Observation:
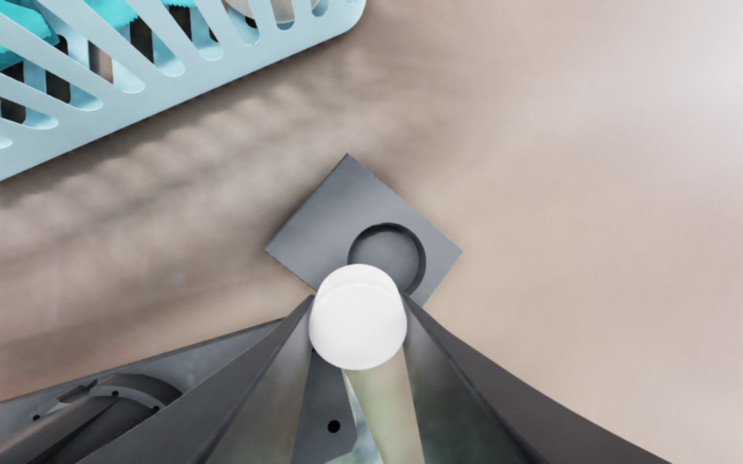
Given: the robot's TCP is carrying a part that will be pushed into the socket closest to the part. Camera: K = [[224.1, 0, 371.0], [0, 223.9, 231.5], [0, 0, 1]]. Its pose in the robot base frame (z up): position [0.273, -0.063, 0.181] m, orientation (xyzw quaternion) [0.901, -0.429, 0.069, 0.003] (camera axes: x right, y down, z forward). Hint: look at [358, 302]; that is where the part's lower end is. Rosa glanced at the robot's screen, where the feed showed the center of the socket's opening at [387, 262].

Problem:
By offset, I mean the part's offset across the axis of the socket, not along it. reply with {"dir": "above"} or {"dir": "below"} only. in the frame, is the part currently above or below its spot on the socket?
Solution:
{"dir": "below"}
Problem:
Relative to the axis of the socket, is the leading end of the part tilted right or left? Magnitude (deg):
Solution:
right, 3.6 deg
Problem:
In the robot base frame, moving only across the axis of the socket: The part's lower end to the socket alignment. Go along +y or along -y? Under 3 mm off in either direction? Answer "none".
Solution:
none
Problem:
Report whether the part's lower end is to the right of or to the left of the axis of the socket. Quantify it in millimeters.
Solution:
left, 16 mm
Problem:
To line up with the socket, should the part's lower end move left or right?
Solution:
right
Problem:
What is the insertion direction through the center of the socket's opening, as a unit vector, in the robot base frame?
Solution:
[0.00, 0.00, -1.00]
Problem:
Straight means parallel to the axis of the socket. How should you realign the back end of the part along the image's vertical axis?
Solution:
Tilt it up
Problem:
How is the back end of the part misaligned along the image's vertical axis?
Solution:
Tilted down
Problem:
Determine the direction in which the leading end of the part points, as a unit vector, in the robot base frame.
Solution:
[0.25, 0.12, -0.96]
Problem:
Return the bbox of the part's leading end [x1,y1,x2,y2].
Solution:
[316, 264, 399, 338]
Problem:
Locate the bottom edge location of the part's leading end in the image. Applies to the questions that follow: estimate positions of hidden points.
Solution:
[358, 338]
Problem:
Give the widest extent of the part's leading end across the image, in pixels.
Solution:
83 px
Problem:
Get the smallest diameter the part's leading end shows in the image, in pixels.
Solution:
75 px
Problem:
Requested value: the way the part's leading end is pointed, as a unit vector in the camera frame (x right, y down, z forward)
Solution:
[-0.06, -0.22, 0.97]
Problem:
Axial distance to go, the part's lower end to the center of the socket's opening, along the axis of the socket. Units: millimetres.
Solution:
Hard to tell when looking along the axis: about 2 to 14 mm. A side view would help.
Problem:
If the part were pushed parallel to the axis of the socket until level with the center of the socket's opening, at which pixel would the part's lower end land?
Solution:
[357, 298]
